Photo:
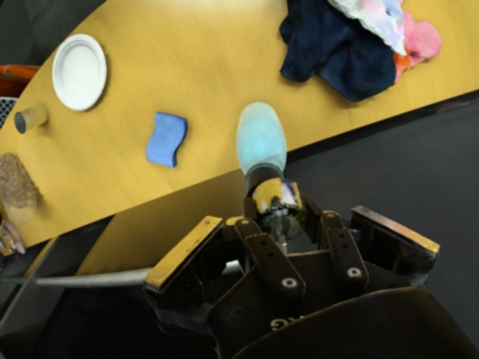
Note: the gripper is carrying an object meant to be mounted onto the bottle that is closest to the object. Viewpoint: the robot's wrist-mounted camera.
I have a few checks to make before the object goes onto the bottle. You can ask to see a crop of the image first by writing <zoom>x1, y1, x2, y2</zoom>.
<zoom>230, 160, 330, 260</zoom>
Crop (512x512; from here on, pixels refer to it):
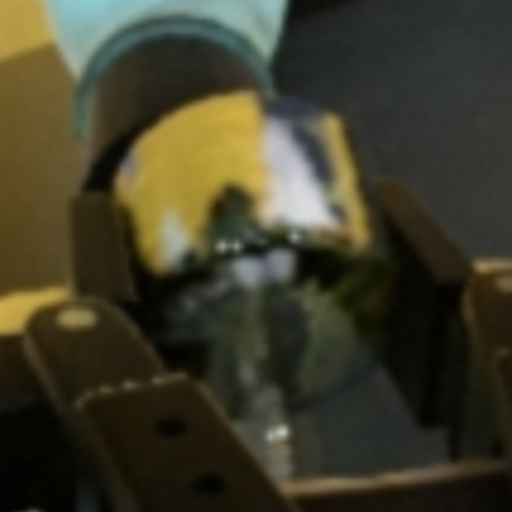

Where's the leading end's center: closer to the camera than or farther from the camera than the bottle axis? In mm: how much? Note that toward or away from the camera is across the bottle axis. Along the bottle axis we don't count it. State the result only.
closer, 7.9 mm

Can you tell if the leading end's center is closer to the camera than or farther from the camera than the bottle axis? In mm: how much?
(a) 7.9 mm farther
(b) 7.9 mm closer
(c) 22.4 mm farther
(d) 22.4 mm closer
b

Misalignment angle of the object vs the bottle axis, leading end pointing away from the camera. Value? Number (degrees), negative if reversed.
-7

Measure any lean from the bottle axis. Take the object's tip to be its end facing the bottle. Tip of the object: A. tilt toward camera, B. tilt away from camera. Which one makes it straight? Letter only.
B

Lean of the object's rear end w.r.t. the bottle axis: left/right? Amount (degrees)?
right, 2°

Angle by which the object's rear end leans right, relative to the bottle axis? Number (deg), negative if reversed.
2

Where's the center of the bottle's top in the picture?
[183, 204]

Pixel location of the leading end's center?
[239, 193]

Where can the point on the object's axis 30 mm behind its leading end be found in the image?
[268, 342]

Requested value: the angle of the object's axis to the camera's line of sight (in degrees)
43°

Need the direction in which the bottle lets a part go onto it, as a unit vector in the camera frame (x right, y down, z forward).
[0.05, -0.50, 0.86]

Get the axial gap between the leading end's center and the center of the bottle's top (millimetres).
10.0 mm
